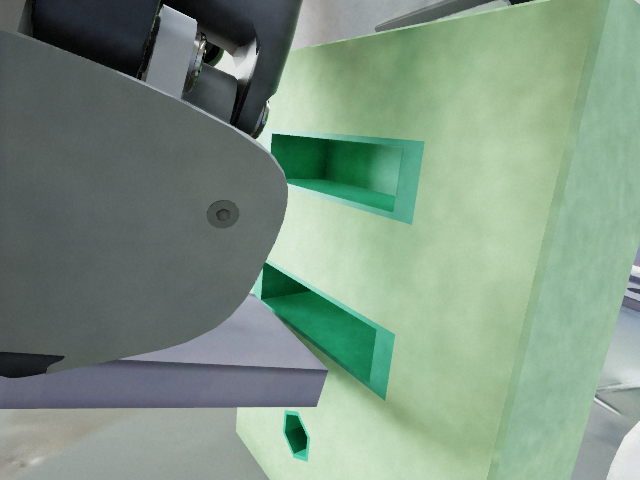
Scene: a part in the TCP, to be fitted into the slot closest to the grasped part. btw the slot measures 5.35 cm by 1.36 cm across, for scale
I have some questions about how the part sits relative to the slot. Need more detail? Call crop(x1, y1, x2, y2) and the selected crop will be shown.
crop(170, 220, 430, 480)
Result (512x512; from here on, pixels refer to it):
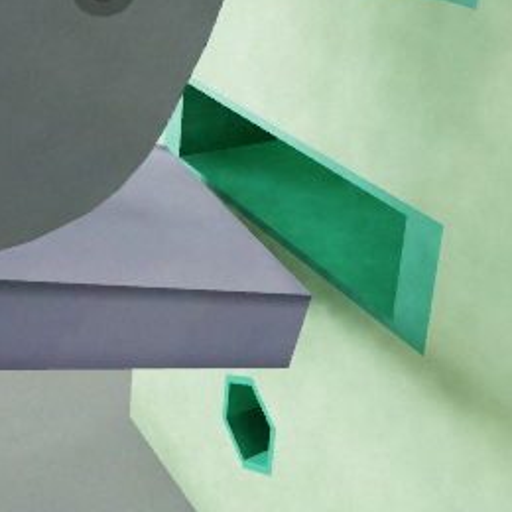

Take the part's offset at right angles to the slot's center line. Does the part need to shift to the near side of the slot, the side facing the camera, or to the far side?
near

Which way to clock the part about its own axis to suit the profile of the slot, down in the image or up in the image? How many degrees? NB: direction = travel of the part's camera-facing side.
0°

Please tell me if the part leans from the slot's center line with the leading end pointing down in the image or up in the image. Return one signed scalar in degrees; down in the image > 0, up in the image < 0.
+16

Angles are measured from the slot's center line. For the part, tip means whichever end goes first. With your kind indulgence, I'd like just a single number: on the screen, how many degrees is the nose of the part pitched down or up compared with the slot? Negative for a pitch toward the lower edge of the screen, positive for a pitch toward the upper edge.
-16°

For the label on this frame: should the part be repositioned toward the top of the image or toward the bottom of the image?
Top

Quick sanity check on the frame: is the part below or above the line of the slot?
Below

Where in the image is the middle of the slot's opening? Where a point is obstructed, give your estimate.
x=270, y=180

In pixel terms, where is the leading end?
x=216, y=237

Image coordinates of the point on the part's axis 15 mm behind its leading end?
x=114, y=228

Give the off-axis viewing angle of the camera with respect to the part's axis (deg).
62°

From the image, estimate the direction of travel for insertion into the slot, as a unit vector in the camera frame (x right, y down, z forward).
[0.81, -0.07, 0.59]

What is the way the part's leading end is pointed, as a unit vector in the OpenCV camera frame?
[0.83, 0.20, 0.53]

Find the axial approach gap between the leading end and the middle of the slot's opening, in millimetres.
7.9 mm

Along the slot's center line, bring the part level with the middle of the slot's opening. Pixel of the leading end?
x=263, y=225
